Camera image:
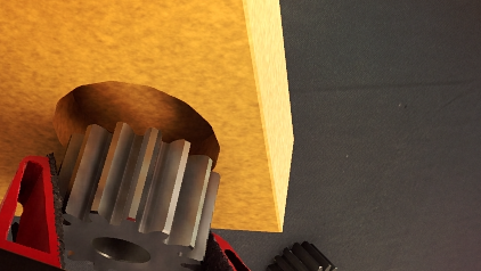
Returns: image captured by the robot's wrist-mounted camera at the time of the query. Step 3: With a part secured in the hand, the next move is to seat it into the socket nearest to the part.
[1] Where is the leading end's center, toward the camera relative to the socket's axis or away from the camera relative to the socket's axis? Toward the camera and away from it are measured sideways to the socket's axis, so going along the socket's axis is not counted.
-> Away
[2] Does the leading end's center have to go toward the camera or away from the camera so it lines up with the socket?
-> Toward
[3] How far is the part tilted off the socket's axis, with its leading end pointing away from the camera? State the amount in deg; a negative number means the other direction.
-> -6
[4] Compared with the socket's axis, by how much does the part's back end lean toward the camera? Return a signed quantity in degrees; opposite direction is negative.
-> -6
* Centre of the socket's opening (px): x=135, y=140
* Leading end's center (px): x=143, y=165
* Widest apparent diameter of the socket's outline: 170 px
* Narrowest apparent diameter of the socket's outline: 99 px
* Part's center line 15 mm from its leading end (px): x=130, y=214
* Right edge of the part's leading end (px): x=218, y=186
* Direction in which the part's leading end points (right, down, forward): [0.20, -0.86, 0.46]
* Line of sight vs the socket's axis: 54 degrees
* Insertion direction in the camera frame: [0.19, -0.81, 0.55]
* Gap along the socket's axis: 2.4 mm
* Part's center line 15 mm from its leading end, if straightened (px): x=130, y=212
